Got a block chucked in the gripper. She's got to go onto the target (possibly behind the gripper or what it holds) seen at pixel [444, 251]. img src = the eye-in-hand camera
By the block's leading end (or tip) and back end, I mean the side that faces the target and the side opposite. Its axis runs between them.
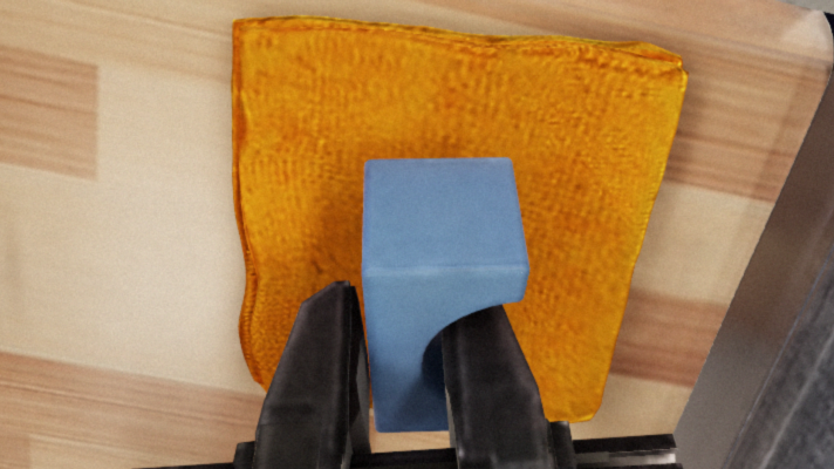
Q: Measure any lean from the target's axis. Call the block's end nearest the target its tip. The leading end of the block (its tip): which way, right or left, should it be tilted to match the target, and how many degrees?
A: Right, 3°

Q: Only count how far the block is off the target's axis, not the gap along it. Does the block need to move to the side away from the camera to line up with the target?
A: Yes

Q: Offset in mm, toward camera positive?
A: 8 mm

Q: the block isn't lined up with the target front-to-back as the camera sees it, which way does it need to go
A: back, away from the camera

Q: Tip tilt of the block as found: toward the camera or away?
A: As found, the tip is tilted 23° toward the camera.

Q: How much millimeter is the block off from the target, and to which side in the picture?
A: 2 mm to the left

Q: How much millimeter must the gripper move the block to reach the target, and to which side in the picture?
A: 2 mm to the right

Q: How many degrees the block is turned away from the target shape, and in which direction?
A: 4° counterclockwise

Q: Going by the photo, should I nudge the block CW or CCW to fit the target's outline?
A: Nudge it 4° CW.
